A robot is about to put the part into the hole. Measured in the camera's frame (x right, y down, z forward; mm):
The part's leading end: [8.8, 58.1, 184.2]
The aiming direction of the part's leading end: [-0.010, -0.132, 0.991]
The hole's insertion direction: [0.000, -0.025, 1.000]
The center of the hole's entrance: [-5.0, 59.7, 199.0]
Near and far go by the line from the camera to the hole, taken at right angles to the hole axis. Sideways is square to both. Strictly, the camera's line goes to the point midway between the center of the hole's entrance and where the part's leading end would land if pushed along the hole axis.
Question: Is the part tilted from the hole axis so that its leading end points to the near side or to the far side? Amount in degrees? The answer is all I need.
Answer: Near side, 6°

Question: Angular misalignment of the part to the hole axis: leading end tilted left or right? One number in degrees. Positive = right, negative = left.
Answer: 0

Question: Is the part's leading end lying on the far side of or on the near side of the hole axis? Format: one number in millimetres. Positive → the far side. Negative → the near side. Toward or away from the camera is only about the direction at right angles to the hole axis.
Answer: -1

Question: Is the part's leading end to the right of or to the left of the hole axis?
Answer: Right
